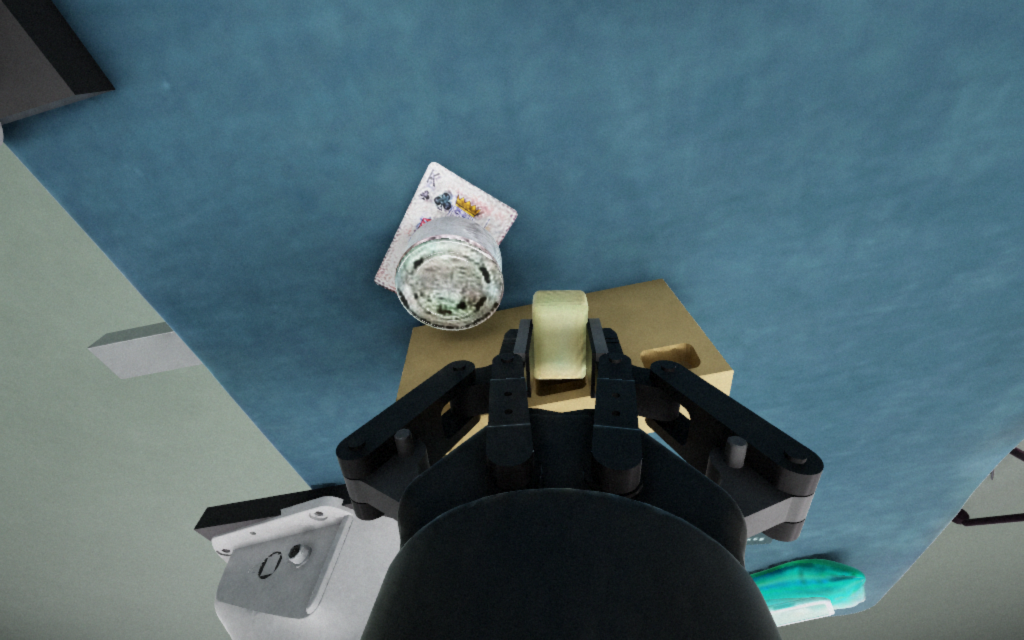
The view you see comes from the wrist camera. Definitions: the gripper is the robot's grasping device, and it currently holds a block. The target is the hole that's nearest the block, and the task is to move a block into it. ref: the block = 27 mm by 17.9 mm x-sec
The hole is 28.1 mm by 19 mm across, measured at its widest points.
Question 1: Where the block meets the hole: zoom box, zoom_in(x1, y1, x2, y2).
zoom_in(480, 290, 630, 440)
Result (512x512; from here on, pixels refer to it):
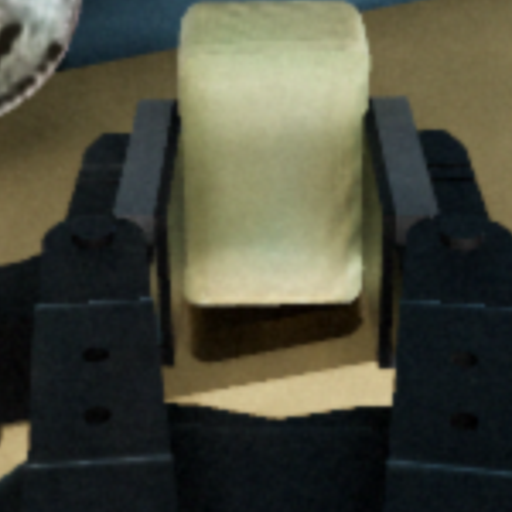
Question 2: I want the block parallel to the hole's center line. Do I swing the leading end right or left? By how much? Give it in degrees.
right, 7.7°
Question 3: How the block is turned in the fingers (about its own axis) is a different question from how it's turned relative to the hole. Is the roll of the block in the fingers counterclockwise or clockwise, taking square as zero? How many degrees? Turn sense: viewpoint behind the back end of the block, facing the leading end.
counterclockwise, 1.3°
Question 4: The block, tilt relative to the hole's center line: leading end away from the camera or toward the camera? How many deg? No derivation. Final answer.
toward, 13.9°
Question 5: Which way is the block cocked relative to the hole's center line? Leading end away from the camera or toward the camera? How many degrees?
toward, 13.9°
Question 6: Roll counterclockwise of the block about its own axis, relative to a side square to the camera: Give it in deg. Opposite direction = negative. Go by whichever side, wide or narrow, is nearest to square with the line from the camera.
1.6
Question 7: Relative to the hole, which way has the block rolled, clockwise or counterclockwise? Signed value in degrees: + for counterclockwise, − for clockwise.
-6.7
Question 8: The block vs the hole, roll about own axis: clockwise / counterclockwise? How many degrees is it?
clockwise, 6.7°
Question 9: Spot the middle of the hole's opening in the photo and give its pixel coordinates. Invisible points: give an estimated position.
x=273, y=304
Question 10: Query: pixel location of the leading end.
x=273, y=286
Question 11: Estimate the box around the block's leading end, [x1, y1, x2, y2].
[186, 259, 358, 313]
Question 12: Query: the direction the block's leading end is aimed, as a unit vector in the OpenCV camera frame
[0.05, 0.92, 0.38]
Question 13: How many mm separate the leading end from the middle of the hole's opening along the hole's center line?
3.7 mm
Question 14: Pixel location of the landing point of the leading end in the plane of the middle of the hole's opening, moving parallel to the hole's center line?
x=276, y=303
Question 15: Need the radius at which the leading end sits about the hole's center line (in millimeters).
0.4 mm
